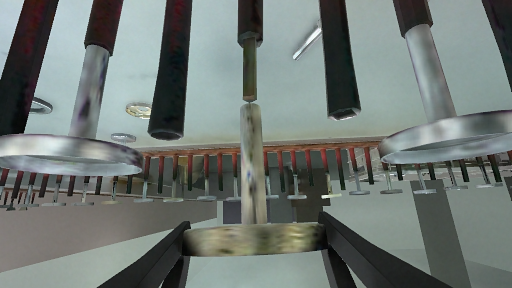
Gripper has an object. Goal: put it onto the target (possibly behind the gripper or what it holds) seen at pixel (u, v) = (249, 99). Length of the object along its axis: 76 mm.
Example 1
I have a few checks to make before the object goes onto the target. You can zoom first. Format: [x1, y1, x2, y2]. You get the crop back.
[200, 90, 300, 190]
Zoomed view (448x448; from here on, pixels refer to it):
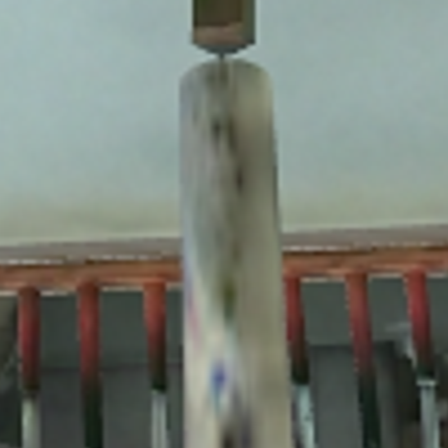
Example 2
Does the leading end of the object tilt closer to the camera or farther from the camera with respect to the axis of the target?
Farther
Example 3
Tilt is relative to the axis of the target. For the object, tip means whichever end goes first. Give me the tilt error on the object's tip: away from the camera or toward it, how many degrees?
Away from the camera, 7°
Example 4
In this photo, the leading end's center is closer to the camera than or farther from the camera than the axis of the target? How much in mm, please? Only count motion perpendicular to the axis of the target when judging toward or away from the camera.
7.4 mm farther
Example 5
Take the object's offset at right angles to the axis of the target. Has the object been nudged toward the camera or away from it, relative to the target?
Away from it
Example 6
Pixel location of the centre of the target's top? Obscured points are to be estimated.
(223, 43)
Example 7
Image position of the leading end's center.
(225, 85)
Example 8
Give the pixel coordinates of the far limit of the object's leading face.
(226, 109)
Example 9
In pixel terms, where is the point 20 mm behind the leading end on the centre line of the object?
(230, 221)
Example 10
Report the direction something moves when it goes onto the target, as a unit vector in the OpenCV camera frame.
[-0.04, -0.96, 0.27]
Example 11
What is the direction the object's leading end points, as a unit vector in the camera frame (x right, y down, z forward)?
[-0.04, -0.92, 0.40]
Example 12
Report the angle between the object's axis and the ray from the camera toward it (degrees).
58
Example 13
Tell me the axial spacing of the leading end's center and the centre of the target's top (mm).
2.3
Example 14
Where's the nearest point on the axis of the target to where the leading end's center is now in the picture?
(224, 60)
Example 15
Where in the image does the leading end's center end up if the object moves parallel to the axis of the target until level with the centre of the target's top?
(225, 69)
